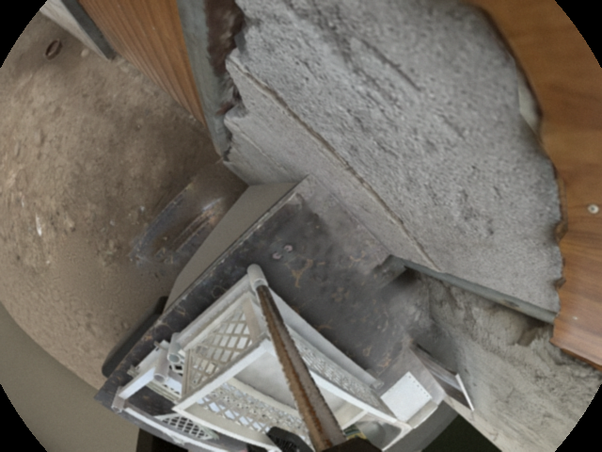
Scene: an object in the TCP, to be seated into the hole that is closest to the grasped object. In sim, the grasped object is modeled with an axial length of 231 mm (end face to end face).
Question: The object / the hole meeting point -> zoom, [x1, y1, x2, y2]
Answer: [190, 230, 290, 330]
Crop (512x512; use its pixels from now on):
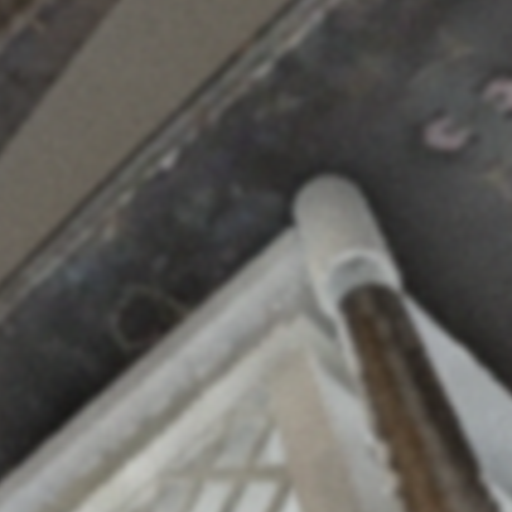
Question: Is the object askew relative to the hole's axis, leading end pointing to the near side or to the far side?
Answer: far side
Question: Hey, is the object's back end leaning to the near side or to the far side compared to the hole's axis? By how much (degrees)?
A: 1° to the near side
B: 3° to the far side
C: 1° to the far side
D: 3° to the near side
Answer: D
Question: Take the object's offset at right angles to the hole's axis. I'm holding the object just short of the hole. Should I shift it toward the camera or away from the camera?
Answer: I should shift it away from the camera.
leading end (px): (371, 315)
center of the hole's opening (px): (358, 287)
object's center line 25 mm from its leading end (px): (389, 364)
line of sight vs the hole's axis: 26°
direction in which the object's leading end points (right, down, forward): [-0.30, -0.13, 0.95]
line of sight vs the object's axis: 24°
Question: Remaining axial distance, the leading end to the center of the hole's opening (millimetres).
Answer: Can't tell exactly from this far: about 23 to 53 mm. A closer look would settle it.
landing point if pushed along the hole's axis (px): (351, 264)
